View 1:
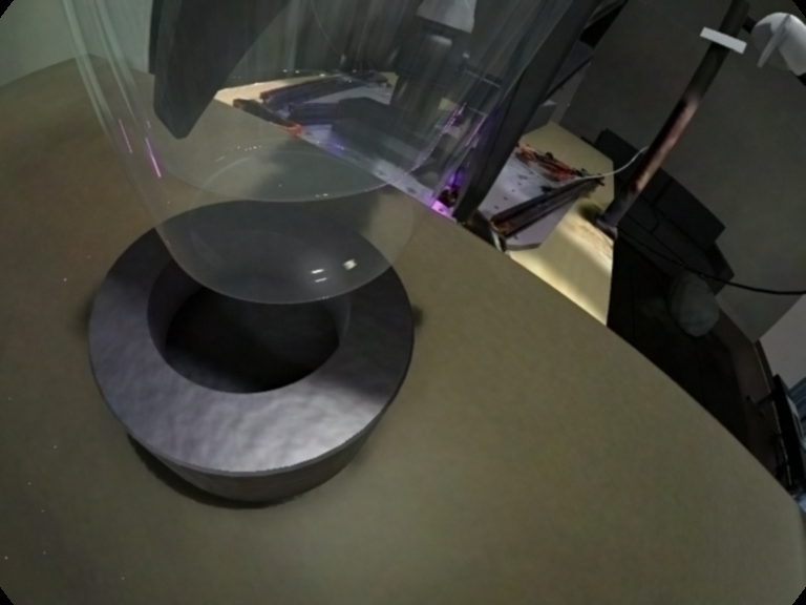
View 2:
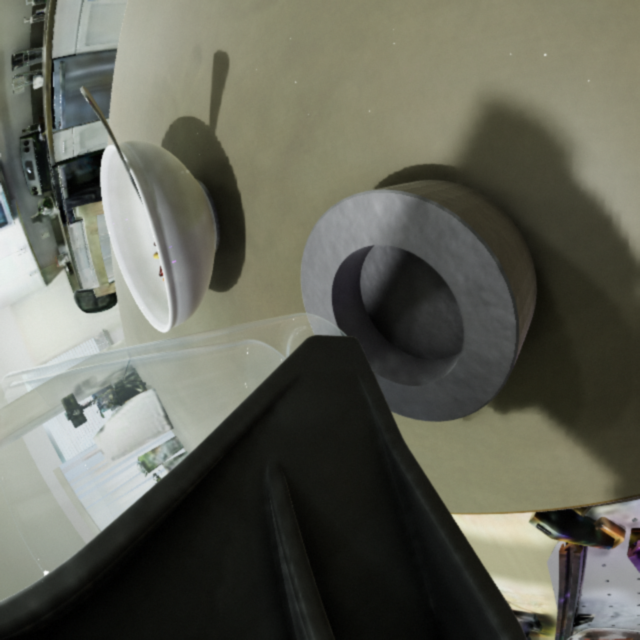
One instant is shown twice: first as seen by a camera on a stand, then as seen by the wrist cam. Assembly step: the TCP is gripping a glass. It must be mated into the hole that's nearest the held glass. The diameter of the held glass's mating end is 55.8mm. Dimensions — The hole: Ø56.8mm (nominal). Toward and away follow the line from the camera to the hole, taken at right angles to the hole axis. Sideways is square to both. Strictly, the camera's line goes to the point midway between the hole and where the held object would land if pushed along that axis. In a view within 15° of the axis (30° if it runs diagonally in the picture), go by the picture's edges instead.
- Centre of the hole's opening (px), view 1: [247, 295]
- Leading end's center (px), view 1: [288, 203]
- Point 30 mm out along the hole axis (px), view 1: [245, 200]
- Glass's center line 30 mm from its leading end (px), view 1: [299, 52]
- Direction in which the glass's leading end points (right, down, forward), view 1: [-0.24, 0.57, 0.79]
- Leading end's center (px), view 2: [325, 384]
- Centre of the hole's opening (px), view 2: [390, 320]
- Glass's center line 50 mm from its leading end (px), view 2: [185, 462]
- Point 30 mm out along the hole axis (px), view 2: [338, 362]
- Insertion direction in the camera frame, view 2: [0.67, -0.42, 0.61]
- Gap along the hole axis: 32 mm
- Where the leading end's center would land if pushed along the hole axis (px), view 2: [381, 338]
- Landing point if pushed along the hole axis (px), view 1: [281, 307]

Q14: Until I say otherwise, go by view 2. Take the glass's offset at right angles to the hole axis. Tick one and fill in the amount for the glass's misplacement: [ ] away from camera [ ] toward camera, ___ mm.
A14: Away from camera, 10 mm

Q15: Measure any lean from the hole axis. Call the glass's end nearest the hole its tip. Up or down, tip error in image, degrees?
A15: Down 7°

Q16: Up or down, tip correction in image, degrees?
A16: Up 7°

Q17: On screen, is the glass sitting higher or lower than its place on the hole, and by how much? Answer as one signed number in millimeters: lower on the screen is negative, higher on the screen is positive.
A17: -3 mm

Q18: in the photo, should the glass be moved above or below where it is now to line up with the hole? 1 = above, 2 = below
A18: 1
